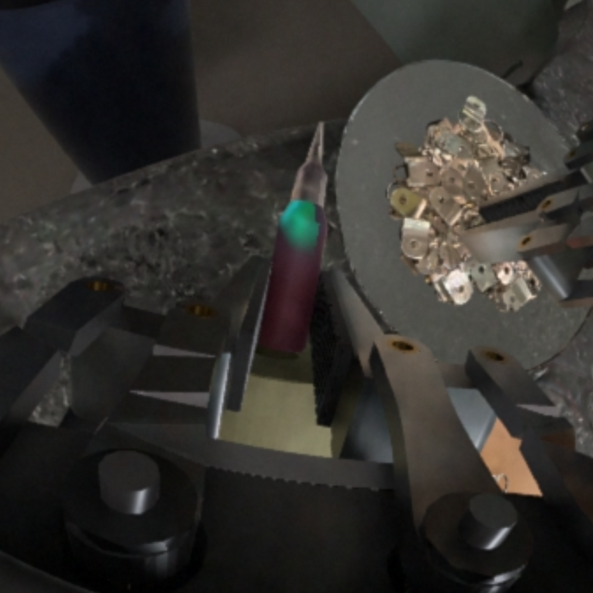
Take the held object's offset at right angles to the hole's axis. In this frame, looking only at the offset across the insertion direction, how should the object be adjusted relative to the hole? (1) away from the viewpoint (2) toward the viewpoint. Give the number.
1
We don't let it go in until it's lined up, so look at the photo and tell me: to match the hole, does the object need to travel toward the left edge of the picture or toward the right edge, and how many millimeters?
Toward the left edge, 2 mm
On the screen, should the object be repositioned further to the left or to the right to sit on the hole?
It should be repositioned further to the left.
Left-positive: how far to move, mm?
2 mm
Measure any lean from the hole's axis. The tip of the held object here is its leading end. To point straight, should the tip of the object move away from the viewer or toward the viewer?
away
